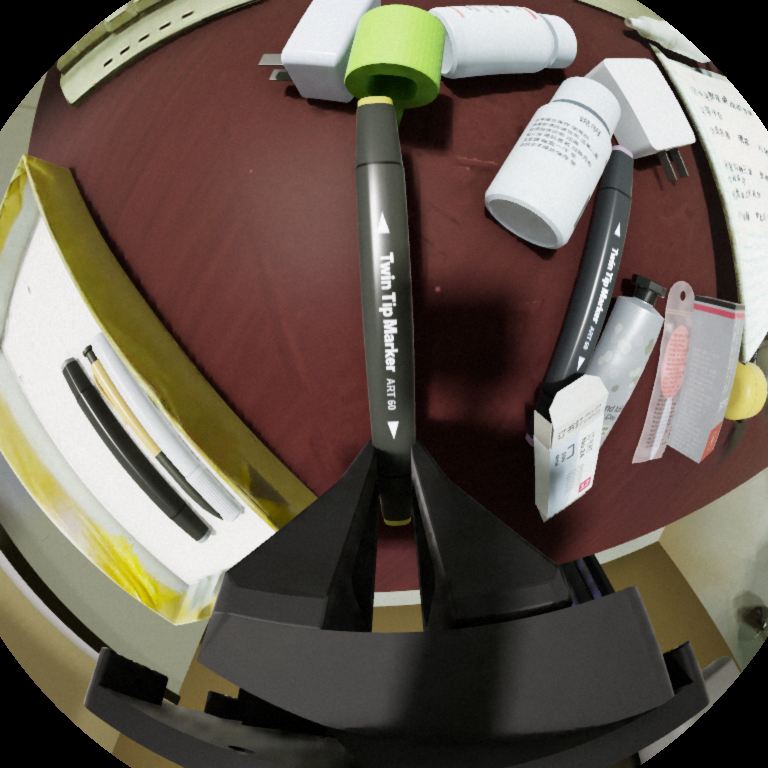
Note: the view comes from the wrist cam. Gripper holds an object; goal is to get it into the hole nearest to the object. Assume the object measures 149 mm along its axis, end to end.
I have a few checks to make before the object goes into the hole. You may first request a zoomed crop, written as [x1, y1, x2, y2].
[270, 10, 490, 230]
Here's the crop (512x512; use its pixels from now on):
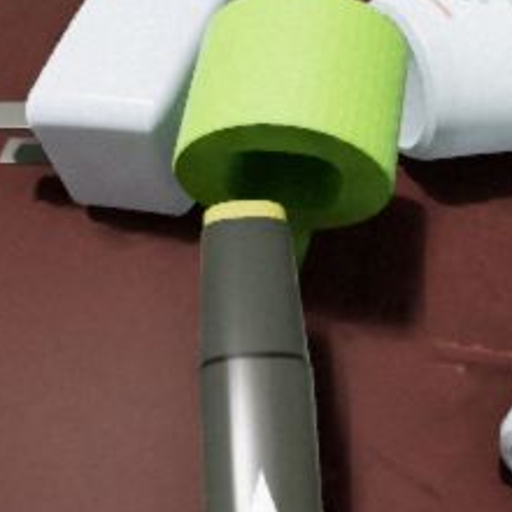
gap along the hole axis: 4.8 mm
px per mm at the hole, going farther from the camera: 3.6
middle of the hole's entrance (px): x=282, y=181
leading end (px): x=244, y=217
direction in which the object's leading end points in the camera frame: [-0.06, -0.95, -0.32]
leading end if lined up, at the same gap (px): x=277, y=208

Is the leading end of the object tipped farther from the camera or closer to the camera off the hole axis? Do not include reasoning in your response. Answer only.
farther

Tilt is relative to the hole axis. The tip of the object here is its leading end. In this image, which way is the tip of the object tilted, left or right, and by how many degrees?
Left, 10 degrees
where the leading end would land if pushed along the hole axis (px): x=249, y=191

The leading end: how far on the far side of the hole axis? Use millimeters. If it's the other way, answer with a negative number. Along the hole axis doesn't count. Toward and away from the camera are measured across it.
4.0

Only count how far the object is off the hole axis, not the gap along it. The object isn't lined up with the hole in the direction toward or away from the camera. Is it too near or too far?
Too far
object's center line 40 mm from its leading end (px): x=261, y=477
